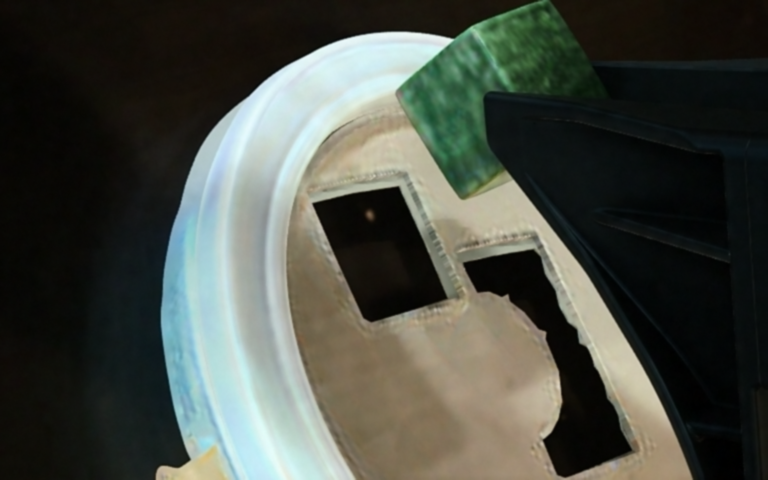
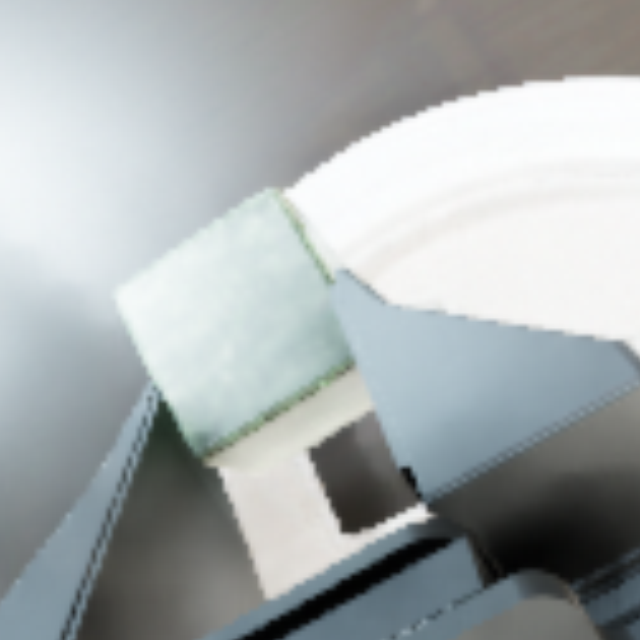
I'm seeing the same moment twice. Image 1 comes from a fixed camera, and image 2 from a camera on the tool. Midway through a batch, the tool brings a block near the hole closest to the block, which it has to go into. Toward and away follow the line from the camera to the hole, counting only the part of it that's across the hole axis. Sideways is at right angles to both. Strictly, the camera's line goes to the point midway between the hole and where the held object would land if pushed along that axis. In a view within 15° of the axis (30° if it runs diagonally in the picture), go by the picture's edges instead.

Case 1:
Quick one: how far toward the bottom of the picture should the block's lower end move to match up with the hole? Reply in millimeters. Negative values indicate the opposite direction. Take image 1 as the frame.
11
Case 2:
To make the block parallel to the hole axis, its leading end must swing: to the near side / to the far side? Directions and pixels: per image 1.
Near side
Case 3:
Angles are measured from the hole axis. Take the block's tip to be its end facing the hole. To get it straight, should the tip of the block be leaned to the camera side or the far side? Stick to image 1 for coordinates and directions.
Lean it 2° to the camera side.
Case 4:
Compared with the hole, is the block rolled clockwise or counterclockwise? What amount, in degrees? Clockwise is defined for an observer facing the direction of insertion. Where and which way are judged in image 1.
Counterclockwise, 6 degrees
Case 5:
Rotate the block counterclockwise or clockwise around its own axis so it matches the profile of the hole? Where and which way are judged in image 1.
Clockwise
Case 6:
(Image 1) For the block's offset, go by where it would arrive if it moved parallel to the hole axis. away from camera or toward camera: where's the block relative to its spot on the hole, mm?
toward camera, 5 mm
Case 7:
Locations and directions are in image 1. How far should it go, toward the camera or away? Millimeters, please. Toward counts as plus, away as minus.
-5 mm
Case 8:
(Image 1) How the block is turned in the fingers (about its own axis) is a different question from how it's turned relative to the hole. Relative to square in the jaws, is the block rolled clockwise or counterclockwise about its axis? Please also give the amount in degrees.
Counterclockwise, 2 degrees
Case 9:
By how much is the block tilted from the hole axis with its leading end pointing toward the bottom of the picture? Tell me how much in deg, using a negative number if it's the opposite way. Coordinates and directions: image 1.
3
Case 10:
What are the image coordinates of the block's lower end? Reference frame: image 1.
(464,132)
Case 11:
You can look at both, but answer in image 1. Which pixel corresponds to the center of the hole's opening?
(385,244)
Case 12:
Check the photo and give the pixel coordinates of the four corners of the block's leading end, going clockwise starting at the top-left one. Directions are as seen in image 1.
(389,92), (469,62), (537,170), (459,205)
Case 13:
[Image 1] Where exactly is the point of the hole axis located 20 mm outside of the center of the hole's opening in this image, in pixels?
(441,207)
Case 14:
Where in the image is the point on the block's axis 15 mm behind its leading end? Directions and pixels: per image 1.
(506,98)
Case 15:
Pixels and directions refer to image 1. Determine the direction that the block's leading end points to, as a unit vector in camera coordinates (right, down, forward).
[-0.59, 0.46, 0.67]
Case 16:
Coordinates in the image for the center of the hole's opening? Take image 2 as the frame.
(391,416)
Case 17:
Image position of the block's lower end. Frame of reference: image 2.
(292,354)
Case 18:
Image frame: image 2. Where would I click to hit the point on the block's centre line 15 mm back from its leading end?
(265,337)
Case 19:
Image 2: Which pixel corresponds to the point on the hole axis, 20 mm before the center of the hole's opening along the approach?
(376,405)
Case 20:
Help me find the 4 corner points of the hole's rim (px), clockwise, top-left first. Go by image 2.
(271,375), (438,294), (521,459), (343,541)
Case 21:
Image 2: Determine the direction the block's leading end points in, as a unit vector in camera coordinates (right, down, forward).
[0.32, 0.29, 0.90]
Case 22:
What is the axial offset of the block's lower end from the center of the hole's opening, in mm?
41 mm
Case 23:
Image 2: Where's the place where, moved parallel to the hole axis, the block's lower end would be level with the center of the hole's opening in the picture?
(337,384)
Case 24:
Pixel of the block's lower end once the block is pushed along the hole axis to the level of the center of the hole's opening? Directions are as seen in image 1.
(348,211)
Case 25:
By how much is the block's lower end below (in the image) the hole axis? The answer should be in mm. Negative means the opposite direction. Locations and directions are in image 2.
-6
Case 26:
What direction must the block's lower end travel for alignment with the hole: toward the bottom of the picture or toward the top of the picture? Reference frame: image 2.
Down
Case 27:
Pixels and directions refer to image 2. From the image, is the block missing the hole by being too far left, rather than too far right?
Yes
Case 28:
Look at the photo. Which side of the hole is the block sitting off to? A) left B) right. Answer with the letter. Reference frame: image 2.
A
